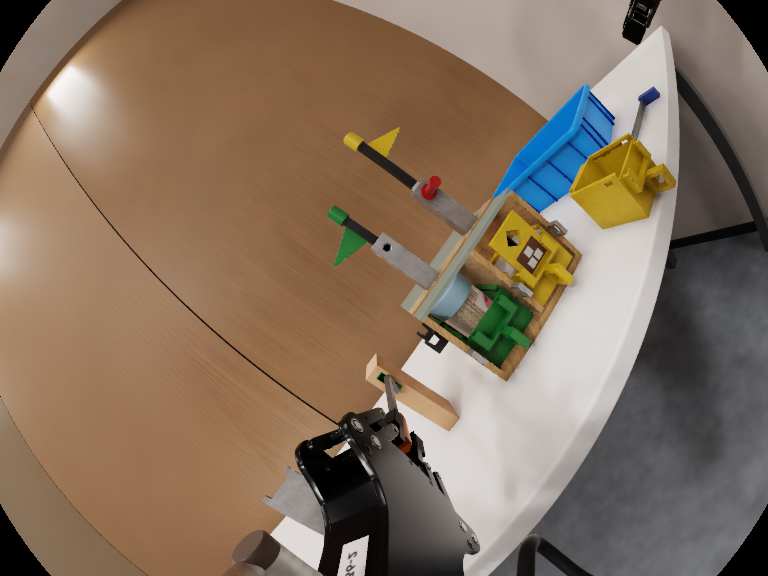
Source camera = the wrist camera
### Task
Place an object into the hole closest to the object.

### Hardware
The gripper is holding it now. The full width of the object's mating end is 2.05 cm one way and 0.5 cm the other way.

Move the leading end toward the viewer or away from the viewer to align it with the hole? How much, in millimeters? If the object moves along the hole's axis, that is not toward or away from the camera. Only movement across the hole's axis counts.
Toward, 0.7 mm

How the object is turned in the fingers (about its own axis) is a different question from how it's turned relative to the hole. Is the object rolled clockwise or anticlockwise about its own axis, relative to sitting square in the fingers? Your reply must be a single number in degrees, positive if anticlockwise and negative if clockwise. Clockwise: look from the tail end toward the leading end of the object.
0

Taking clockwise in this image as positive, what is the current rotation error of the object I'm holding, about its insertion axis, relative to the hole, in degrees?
+18°
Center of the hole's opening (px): [389, 382]
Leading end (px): [392, 383]
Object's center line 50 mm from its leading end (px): [396, 401]
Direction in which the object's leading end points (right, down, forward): [-0.04, 0.01, 1.00]
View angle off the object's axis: 18°

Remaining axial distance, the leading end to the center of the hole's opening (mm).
Hard to tell at this size: probably 0 to 27 mm. A closer look would help.
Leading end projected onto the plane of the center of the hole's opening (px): [391, 382]
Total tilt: 1°
